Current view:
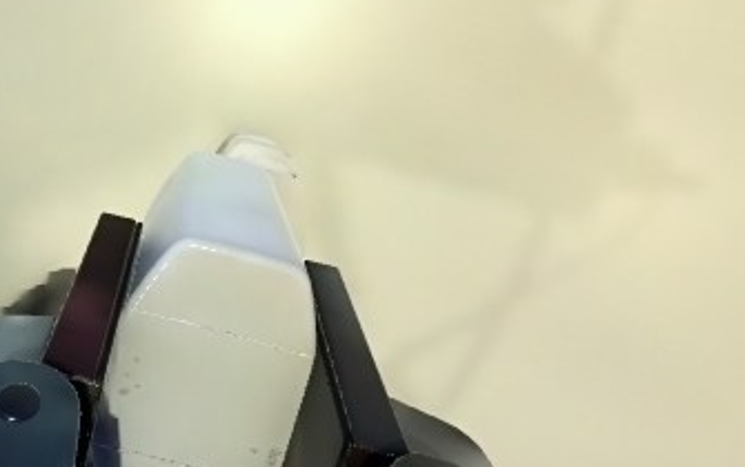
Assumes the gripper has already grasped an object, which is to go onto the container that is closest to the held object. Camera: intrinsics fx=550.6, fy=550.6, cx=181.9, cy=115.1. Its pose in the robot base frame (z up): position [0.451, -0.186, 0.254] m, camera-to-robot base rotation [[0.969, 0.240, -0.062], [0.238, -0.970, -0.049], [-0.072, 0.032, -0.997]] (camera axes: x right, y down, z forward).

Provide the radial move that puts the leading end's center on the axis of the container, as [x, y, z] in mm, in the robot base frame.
[11.7, -0.3, 0.0]

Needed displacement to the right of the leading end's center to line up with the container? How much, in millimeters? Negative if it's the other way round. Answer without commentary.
11.3

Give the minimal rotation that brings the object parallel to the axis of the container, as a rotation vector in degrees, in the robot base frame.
[-10, -4, 0]

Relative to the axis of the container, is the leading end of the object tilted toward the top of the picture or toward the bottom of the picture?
up

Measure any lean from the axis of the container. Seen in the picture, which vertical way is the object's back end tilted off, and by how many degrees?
Down, 10°

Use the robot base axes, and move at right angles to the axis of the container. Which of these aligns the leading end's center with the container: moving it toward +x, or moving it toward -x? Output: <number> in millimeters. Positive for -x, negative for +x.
-11.7

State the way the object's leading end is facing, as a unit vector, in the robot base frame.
[-0.06, 0.17, -0.98]

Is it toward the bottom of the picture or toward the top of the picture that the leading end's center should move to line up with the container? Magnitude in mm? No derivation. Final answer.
3.1 mm down

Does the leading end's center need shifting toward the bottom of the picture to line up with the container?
yes
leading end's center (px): (203, 254)
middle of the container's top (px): (251, 249)
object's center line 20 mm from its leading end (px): (202, 304)
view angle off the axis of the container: 16°
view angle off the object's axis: 26°
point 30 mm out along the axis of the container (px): (260, 292)
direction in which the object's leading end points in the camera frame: [0.05, -0.21, 0.98]
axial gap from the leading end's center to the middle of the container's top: 15.9 mm
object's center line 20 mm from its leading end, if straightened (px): (199, 285)
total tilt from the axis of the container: 10°
